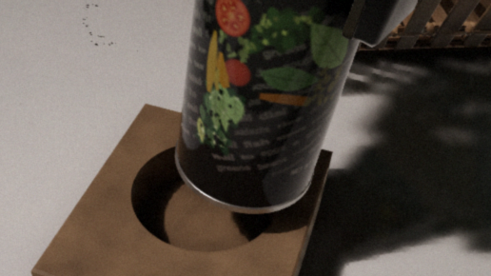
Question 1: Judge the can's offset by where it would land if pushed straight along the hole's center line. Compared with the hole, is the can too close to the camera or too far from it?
Too far
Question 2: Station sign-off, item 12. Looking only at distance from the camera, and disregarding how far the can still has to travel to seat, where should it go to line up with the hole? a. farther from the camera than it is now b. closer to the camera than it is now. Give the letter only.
b
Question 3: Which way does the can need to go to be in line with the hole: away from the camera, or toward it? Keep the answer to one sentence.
It needs to go toward the camera.
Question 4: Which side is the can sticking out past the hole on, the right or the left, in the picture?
right
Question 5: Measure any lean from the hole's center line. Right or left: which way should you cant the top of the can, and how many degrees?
Left, 5 degrees
